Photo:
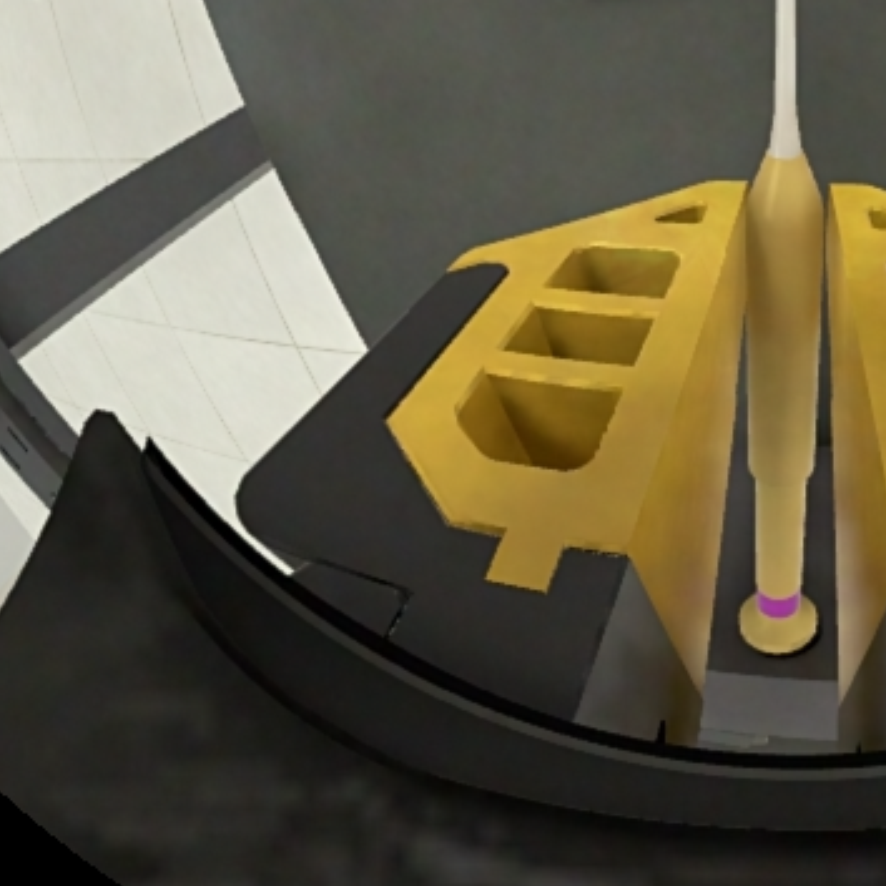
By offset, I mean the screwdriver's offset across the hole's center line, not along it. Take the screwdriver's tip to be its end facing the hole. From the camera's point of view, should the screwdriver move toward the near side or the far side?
Toward the far side.
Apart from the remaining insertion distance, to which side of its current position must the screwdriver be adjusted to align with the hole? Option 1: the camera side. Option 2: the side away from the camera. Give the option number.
2
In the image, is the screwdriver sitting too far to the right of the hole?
No
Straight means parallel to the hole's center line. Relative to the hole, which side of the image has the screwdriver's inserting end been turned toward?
Left
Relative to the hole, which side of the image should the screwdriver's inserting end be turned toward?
Right
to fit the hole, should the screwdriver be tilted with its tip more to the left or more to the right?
right
